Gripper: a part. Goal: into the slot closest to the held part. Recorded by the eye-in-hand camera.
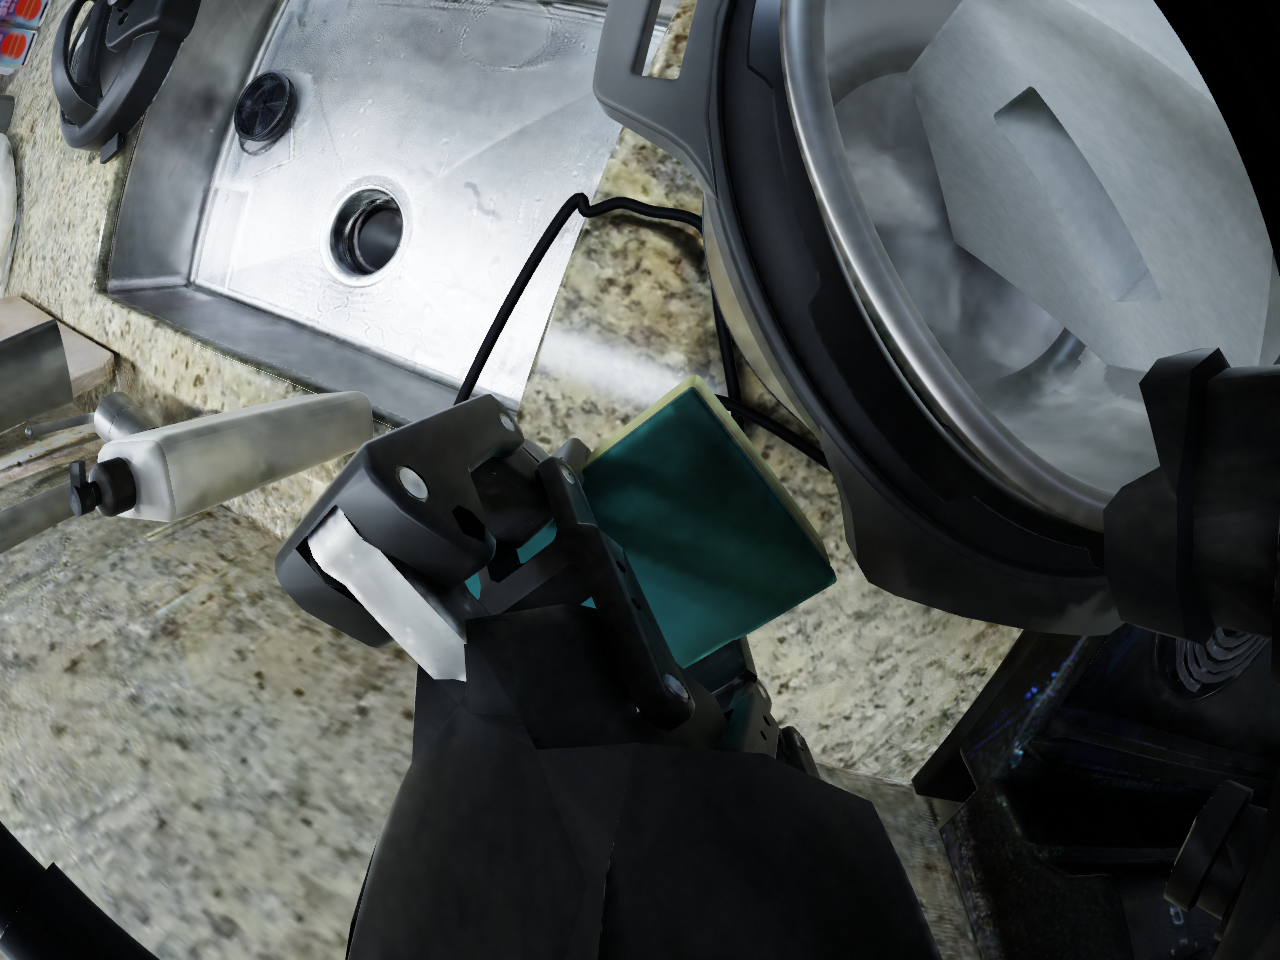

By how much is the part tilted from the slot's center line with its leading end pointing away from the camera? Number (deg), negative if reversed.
-4
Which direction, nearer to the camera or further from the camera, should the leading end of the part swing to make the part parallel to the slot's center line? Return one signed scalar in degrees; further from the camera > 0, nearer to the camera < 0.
4
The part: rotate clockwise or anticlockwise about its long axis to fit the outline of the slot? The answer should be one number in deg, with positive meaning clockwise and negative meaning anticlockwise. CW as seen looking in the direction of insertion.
-5
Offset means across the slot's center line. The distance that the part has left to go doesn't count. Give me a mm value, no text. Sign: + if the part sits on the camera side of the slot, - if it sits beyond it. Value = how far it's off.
-8.2
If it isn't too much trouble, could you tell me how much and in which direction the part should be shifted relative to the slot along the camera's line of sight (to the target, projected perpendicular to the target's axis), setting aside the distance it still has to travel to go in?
8.2 mm toward the camera
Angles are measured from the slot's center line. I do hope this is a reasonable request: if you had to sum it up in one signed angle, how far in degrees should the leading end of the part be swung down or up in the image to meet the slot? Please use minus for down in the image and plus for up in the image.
+4°
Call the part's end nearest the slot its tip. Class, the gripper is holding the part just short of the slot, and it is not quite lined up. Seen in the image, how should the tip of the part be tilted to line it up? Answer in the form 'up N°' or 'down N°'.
up 4°
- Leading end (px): (770, 473)
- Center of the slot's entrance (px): (1081, 201)
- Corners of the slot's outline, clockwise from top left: (989, 115), (1031, 84), (1165, 301), (1111, 301)
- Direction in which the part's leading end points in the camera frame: [0.76, -0.56, -0.34]
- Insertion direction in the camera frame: [0.74, -0.61, -0.27]
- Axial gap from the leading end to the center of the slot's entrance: 126.4 mm
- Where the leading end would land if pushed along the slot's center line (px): (1074, 215)
